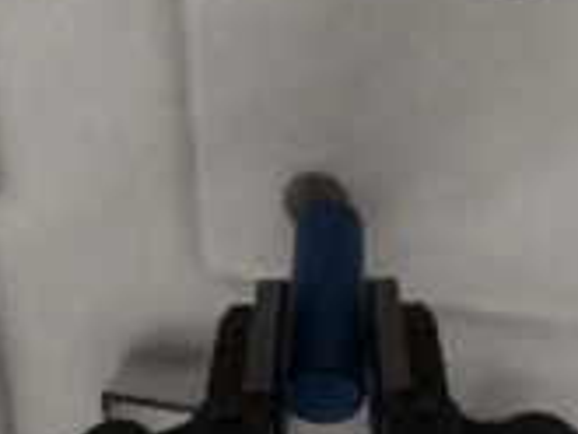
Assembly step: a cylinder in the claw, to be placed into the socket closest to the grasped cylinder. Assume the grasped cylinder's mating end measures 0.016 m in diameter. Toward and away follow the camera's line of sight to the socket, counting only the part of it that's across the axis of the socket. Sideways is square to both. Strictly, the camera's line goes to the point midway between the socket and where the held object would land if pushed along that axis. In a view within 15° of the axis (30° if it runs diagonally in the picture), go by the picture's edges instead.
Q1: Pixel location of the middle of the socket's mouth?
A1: (317, 203)
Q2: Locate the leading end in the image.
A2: (329, 226)
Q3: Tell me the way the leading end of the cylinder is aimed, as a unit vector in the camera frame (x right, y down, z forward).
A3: [0.00, -0.57, 0.82]
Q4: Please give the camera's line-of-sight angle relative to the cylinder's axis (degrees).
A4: 41 degrees
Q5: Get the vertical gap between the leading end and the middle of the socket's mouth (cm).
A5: 0.9 cm
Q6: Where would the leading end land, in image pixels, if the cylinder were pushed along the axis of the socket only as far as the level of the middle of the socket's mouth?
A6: (339, 207)
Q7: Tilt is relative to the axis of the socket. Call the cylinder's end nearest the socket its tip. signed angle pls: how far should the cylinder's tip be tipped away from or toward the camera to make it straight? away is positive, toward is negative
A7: +4°
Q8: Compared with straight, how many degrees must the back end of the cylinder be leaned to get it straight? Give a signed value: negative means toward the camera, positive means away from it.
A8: -4°
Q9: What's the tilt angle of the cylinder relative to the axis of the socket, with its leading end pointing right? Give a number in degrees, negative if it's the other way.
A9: -18
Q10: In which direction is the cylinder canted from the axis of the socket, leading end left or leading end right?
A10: Left
